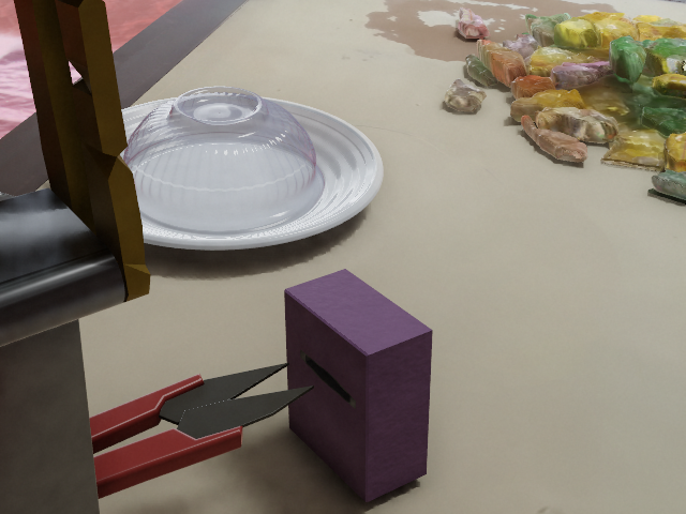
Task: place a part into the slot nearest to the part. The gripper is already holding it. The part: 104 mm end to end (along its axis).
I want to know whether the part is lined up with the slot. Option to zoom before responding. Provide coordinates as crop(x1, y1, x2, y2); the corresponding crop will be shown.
crop(20, 114, 420, 514)
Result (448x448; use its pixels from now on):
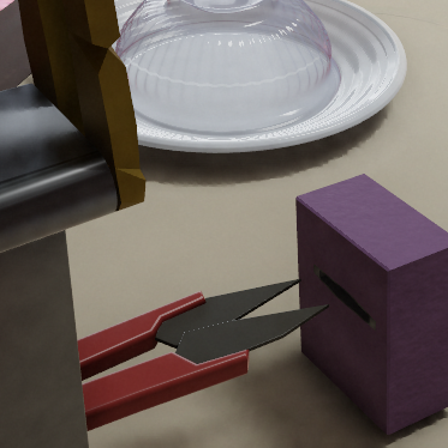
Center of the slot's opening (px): (343, 295)
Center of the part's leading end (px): (314, 292)
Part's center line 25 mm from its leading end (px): (215, 329)
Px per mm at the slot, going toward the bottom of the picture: 4.3
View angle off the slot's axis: 63°
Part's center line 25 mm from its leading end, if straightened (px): (216, 330)
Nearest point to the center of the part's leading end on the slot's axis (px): (313, 307)
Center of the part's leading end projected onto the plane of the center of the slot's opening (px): (345, 281)
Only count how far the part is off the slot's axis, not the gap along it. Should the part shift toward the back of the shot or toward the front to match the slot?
Toward the back
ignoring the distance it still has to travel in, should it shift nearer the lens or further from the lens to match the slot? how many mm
further from the lens, 3 mm
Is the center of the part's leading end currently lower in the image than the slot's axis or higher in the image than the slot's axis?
Higher
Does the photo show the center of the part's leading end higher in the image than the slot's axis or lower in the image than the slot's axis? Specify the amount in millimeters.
Higher, 3 mm
